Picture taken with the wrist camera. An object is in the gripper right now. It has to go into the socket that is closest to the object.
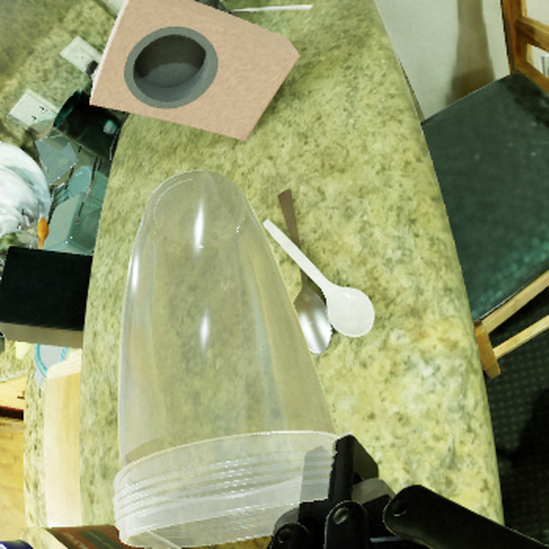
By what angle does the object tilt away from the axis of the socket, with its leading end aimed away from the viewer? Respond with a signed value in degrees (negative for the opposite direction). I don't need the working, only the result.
6
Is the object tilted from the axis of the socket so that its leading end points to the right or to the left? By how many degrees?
Right, 5°
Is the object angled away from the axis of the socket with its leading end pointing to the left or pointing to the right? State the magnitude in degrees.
Right, 5°
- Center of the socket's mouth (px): x=171, y=69
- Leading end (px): x=196, y=210
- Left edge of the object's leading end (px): x=148, y=219
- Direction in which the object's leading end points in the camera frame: [-0.27, -0.79, 0.55]
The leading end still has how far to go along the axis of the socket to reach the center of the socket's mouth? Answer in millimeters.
Hard to tell at this size: about 179 to 226 mm. A closer look would settle it.
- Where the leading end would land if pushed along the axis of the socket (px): x=171, y=66
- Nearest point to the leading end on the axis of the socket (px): x=196, y=214
